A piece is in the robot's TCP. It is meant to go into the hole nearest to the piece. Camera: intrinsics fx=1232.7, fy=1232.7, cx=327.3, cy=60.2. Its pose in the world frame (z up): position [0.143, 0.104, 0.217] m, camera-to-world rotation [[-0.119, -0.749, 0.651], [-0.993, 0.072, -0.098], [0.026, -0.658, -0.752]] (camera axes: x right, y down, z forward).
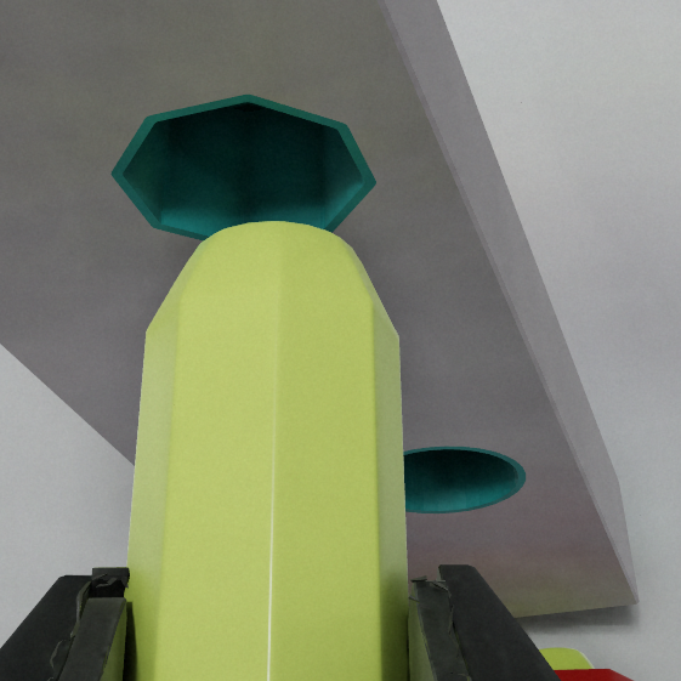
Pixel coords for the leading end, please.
[275, 254]

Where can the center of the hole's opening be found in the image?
[244, 178]

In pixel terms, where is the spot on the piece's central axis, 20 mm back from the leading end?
[269, 505]

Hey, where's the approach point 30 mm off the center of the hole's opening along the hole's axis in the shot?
[230, 529]

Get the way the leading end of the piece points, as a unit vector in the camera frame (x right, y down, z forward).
[0.00, -0.83, 0.56]

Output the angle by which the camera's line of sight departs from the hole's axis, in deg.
54

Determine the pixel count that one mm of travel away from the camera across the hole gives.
6.8

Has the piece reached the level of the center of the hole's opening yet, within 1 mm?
No

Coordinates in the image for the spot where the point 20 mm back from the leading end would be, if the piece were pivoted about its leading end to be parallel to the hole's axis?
[270, 493]

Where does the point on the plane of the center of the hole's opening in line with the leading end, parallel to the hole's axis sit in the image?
[276, 182]

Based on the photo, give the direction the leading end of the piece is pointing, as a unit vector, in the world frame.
[0.99, -0.11, 0.13]

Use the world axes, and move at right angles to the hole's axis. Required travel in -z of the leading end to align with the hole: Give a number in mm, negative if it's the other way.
-1

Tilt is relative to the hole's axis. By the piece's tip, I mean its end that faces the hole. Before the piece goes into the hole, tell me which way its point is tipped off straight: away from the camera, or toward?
Toward

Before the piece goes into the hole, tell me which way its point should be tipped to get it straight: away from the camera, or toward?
Away

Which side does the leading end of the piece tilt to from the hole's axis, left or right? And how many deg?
0°

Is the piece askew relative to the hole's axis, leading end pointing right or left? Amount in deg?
0°
